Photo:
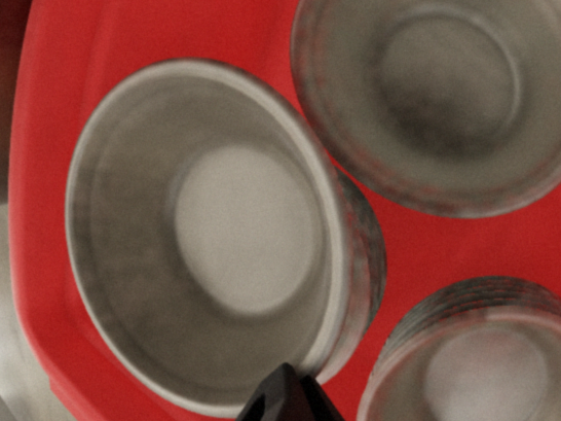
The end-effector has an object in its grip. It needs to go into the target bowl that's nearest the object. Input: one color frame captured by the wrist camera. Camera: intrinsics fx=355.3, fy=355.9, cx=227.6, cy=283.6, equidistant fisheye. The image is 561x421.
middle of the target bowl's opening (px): [235, 281]
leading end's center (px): [238, 229]
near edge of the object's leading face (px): [312, 195]
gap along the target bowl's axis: 4.1 mm
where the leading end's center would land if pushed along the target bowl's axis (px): [242, 228]
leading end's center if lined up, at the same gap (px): [230, 283]

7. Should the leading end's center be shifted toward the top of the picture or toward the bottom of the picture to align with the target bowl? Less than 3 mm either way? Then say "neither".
down

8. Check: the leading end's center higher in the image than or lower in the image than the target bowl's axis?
higher

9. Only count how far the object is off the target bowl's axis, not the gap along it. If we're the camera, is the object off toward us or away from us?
toward us

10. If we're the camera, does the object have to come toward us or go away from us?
away from us
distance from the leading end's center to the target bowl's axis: 30.3 mm
